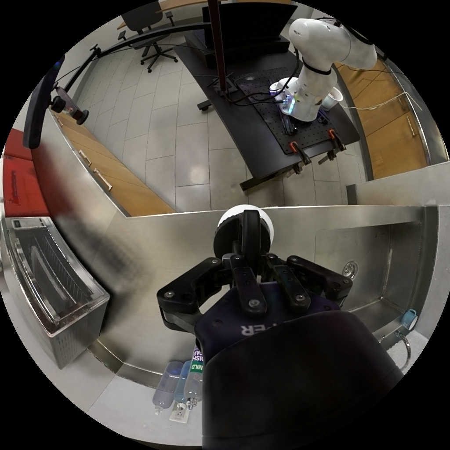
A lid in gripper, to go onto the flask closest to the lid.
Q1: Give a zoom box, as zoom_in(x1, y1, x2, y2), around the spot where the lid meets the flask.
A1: zoom_in(180, 200, 300, 320)
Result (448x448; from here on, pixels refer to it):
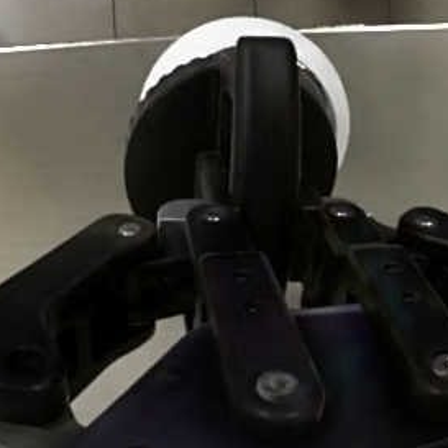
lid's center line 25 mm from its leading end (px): (238, 176)
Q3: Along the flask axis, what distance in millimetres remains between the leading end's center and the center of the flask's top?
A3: Hard to tell from nearly end-on: probably 0 to 23 mm. A side view would help.
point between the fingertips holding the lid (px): (241, 181)
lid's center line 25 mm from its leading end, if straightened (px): (227, 163)
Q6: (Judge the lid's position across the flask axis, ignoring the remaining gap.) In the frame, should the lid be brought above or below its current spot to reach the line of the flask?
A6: Above
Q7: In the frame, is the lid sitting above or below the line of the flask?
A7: Below
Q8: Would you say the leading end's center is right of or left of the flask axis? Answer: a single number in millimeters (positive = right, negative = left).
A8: -10.1
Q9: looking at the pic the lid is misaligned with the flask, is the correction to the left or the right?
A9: to the right
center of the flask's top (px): (251, 135)
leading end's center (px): (224, 151)
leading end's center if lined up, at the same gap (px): (253, 137)
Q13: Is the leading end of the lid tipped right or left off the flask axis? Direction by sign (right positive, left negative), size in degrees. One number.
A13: -7
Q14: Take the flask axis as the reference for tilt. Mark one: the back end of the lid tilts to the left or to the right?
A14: right
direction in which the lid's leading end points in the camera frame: [-0.07, -0.21, 0.98]
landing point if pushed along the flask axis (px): (223, 148)
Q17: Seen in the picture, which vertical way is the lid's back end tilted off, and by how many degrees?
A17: Down, 9°
